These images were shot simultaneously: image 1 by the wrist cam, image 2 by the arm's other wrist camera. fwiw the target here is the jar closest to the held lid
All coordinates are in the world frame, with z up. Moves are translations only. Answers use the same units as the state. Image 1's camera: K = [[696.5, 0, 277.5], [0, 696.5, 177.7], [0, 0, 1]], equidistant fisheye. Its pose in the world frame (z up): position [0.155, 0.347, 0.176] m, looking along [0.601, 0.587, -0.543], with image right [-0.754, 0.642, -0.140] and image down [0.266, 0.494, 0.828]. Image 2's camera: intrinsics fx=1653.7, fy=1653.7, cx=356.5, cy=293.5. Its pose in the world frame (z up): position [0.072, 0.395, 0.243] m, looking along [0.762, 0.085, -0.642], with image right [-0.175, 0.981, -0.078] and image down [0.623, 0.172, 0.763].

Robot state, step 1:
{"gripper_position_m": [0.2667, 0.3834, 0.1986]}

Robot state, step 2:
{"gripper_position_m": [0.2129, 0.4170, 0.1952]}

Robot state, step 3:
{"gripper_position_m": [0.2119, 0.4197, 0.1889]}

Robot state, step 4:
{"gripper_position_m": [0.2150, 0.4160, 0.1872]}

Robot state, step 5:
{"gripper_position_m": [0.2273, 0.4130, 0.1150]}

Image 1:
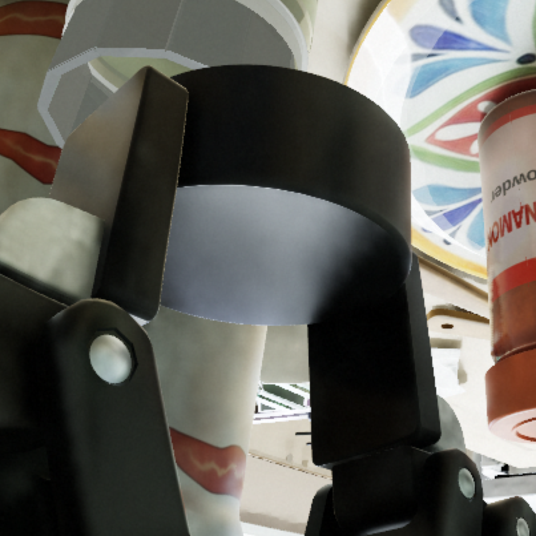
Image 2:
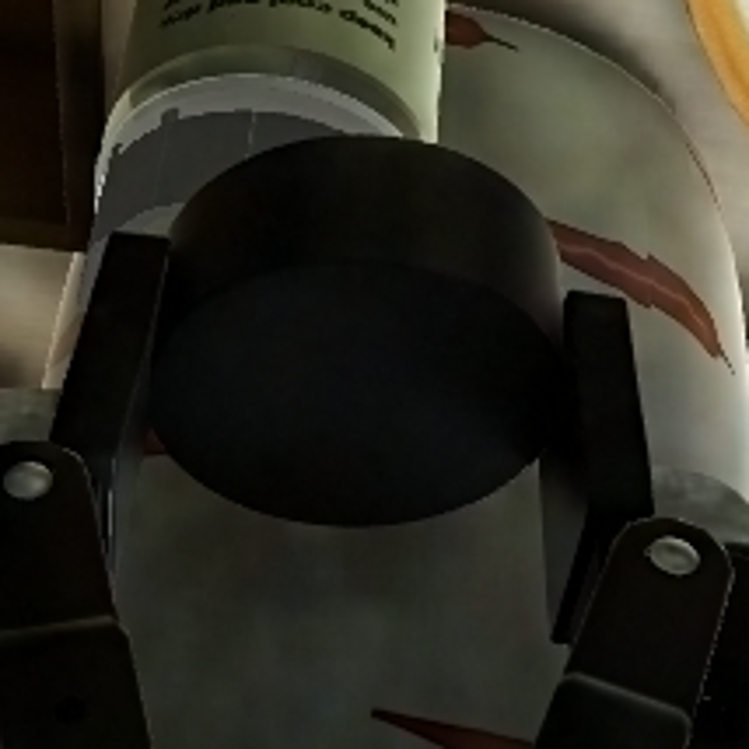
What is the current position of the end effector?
[0.2273, 0.4130, 0.1150]

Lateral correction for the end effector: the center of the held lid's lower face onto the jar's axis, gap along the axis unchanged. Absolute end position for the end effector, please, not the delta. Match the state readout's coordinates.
[0.2400, 0.4004, 0.1150]

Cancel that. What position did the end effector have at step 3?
[0.2119, 0.4197, 0.1889]
